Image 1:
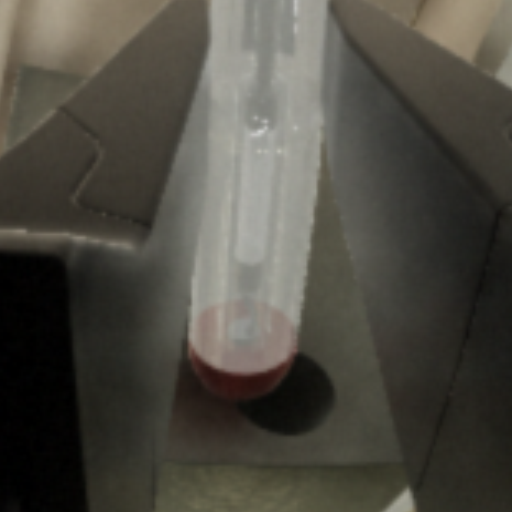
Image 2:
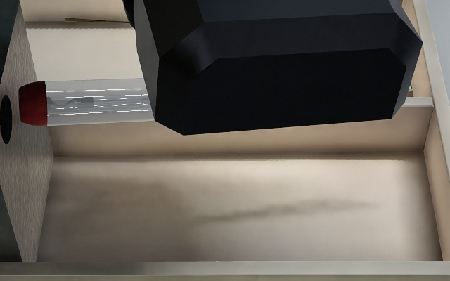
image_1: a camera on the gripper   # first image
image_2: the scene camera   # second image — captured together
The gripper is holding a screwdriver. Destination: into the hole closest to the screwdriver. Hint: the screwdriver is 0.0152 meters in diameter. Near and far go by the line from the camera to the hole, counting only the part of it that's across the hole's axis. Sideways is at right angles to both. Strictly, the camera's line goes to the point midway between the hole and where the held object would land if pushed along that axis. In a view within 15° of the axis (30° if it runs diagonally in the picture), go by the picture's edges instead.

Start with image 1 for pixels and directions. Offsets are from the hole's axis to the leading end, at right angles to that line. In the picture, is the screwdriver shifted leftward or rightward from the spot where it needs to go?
It's shifted leftward.

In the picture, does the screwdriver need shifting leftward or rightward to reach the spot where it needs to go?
It needs shifting rightward.

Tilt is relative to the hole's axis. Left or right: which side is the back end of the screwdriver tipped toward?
Left

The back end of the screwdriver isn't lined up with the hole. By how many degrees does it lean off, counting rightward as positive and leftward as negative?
-15°

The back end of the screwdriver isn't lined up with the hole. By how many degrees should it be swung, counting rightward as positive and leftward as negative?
+15°

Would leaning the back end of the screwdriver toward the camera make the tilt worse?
No
